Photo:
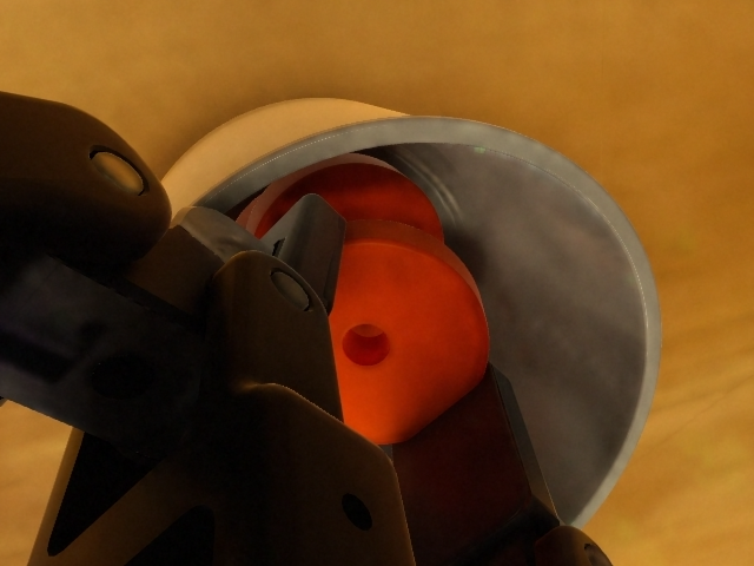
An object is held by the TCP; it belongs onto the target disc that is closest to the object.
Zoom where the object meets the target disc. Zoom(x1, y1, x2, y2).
zoom(90, 70, 540, 520)
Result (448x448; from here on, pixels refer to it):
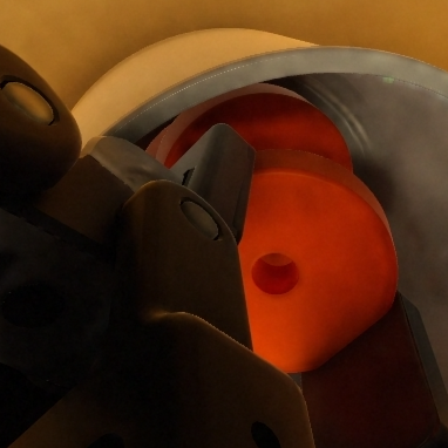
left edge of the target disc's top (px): (158, 203)
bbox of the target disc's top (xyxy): [159, 94, 353, 282]
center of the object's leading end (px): (283, 250)
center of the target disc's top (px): (260, 192)
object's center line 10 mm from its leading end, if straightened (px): (301, 277)
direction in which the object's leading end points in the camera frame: [0.02, -0.40, 0.91]
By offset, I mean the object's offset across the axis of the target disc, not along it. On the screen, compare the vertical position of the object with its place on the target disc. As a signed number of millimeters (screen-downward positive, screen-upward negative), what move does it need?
-5.6 mm
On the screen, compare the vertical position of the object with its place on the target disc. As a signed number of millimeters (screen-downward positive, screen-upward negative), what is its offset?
+5.6 mm
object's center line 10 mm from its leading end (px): (281, 279)
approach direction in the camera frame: [-0.29, -0.38, 0.88]
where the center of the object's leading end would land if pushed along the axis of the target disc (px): (262, 220)
